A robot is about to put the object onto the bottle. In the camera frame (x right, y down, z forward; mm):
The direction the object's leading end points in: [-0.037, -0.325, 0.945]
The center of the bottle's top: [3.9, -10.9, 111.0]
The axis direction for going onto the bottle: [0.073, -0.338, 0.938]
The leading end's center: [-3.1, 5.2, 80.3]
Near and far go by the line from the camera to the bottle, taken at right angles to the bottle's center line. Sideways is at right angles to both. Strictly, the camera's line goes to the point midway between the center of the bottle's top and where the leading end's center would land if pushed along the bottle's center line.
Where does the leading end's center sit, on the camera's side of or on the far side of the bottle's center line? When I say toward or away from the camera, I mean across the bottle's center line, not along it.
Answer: Far side
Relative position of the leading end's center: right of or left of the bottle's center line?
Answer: Left
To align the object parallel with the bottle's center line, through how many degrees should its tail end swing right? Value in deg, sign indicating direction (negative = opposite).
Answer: -6
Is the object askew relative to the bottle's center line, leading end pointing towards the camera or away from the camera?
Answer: Away
